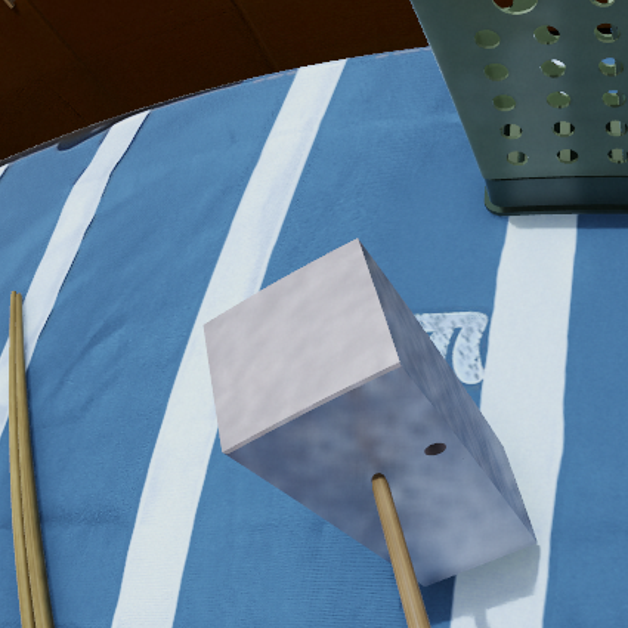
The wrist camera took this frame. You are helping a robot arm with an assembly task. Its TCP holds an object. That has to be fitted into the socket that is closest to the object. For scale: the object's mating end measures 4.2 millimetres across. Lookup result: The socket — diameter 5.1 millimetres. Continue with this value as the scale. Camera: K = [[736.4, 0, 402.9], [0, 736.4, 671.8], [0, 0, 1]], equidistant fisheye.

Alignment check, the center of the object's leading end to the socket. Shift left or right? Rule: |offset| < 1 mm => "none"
Right
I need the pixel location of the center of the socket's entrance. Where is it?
x=435, y=449
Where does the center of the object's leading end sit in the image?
x=377, y=475
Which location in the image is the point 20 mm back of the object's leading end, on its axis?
x=398, y=552
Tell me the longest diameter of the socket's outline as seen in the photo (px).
23
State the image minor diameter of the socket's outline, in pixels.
11
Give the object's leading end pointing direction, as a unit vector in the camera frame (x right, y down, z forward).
[-0.24, -0.93, 0.27]
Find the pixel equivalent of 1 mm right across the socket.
4.4
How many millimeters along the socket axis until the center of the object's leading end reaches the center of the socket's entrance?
1.8 mm
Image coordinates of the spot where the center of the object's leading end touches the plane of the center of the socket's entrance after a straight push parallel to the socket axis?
x=375, y=468
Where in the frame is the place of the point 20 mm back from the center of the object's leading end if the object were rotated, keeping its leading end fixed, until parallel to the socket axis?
x=398, y=553
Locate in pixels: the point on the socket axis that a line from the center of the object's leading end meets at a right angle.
x=437, y=455
